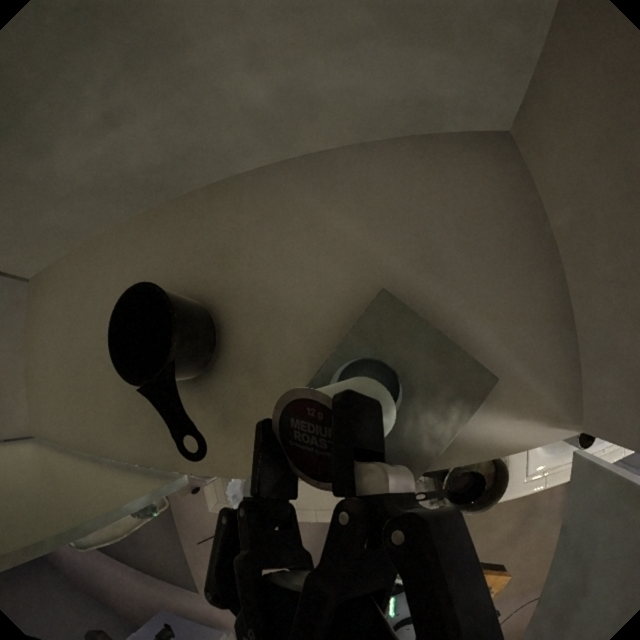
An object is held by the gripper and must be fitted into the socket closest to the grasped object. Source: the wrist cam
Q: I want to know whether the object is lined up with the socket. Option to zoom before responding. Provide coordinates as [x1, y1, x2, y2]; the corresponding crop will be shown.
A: [260, 330, 430, 500]
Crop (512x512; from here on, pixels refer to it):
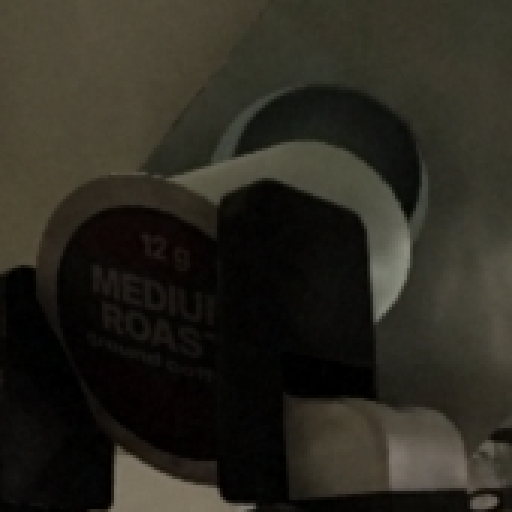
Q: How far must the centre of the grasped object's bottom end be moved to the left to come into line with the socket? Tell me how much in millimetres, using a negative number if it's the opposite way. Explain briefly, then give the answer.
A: Leading end at (319, 234), socket at (315, 193)
Gap along the axis ≈ 8.8 mm
Pushed straight in, it lands at (322, 226)
Its miss has a component of 7.1 px to the right
Scale that way ≈ 5.33 px/mm
Offset = 7.1 / 5.33 = 1.3 mm
=> 1.3
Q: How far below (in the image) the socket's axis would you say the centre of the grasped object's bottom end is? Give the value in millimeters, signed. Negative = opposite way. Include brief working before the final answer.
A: Leading end at (319, 234), socket at (315, 193)
Gap along the axis ≈ 8.8 mm
Pushed straight in, it lands at (322, 226)
Its miss has a component of 33.6 px toward the bottom of the picture
Scale that way ≈ 5.25 px/mm
Offset = 33.6 / 5.25 = 6.4 mm
=> 6.4
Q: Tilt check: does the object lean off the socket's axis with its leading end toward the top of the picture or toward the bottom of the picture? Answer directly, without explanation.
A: Up
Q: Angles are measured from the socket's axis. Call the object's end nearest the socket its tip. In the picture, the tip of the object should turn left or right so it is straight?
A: left
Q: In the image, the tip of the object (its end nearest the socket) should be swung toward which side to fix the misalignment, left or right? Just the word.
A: left
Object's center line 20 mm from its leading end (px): (257, 276)
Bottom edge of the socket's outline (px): (314, 301)
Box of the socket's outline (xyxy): [206, 83, 427, 299]
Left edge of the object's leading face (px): (235, 218)
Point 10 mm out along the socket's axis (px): (311, 200)
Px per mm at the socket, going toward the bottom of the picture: 5.3
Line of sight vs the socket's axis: 8°
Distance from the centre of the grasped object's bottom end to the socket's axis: 6.5 mm
